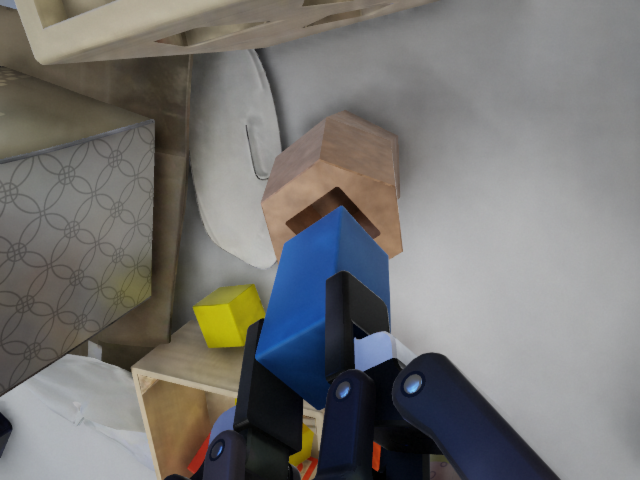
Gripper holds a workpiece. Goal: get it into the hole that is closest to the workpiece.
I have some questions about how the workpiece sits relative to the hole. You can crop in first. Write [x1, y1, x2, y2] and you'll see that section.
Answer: [240, 90, 450, 300]
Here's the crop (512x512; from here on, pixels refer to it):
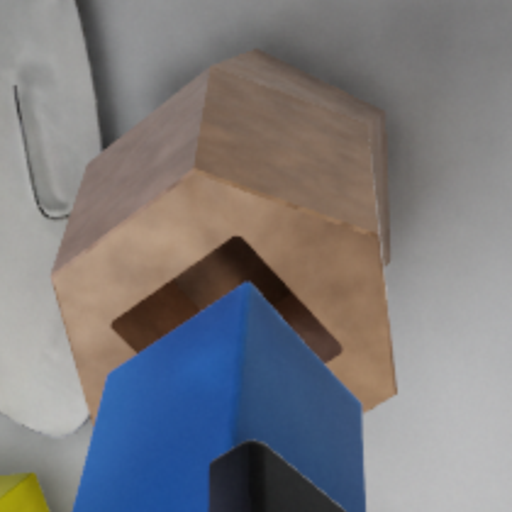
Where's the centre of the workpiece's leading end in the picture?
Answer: (235, 389)
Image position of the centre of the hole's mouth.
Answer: (227, 337)
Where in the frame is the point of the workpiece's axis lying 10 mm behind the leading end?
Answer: (231, 427)
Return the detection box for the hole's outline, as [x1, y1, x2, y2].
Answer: [107, 231, 346, 433]
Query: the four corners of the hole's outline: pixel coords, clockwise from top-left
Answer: (107, 324), (238, 231), (346, 351), (217, 433)
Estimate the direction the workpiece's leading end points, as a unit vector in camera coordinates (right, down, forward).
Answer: [0.08, -0.57, 0.82]
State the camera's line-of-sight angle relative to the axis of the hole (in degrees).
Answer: 33°
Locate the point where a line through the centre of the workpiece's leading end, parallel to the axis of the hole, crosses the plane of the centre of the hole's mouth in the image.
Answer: (242, 297)
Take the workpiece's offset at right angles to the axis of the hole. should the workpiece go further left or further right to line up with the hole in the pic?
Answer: further left
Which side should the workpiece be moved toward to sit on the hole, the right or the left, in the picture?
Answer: left
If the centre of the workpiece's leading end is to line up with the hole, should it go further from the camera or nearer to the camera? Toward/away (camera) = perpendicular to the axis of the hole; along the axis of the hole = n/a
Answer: Further
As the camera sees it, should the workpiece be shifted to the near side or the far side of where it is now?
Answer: the far side
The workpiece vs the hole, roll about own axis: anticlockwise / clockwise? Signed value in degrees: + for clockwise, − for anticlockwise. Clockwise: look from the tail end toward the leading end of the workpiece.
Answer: 0
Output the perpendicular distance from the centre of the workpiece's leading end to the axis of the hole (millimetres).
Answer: 9.1 mm
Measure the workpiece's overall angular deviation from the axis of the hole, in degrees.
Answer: 1°
